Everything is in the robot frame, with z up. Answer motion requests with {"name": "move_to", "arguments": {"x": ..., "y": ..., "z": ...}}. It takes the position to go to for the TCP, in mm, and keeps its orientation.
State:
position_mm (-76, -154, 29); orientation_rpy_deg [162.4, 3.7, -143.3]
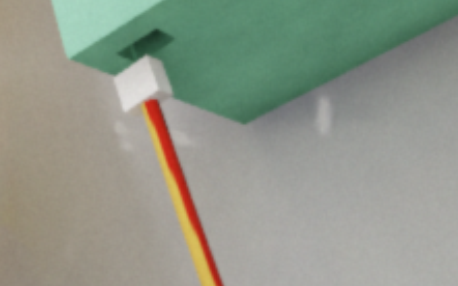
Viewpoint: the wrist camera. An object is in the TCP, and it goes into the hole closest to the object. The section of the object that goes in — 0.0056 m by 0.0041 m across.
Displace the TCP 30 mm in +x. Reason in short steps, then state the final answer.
Now at (-76, -154, 29)
Move by (30, 0, 0)
x: -76 + 30 = -46
y: -154 + 0 = -154
z: 29 + 0 = 29
=> {"name": "move_to", "arguments": {"x": -46, "y": -154, "z": 29}}
